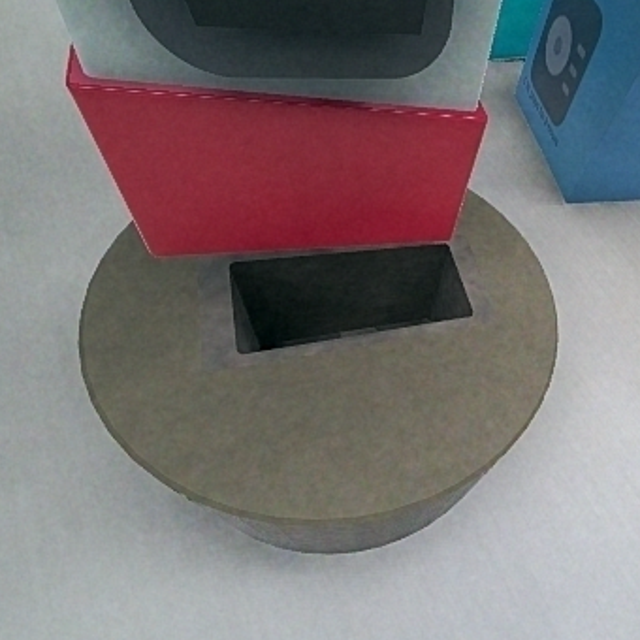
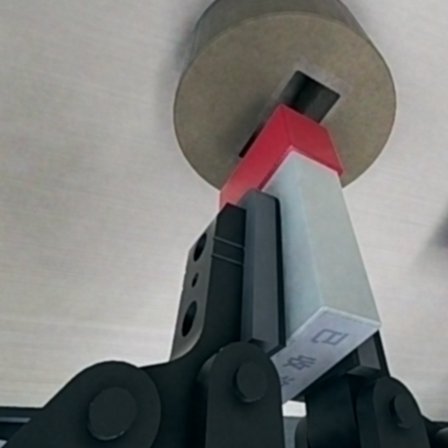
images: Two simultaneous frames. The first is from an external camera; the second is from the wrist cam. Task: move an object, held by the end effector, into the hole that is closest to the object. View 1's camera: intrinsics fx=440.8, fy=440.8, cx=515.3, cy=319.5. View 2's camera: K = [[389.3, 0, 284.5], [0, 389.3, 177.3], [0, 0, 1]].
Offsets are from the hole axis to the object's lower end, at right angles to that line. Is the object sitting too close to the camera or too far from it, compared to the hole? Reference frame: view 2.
Too far
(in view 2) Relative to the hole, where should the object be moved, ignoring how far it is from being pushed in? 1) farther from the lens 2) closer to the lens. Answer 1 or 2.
2
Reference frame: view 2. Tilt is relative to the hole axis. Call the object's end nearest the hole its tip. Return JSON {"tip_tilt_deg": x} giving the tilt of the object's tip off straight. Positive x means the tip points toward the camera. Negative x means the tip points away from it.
{"tip_tilt_deg": -2.2}
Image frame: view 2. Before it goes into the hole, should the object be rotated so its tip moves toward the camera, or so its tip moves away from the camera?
It should be rotated so its tip moves toward the camera.
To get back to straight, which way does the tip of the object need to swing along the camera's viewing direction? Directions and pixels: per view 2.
Toward the camera
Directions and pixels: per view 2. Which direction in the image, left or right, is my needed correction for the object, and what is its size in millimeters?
Right, 7 mm
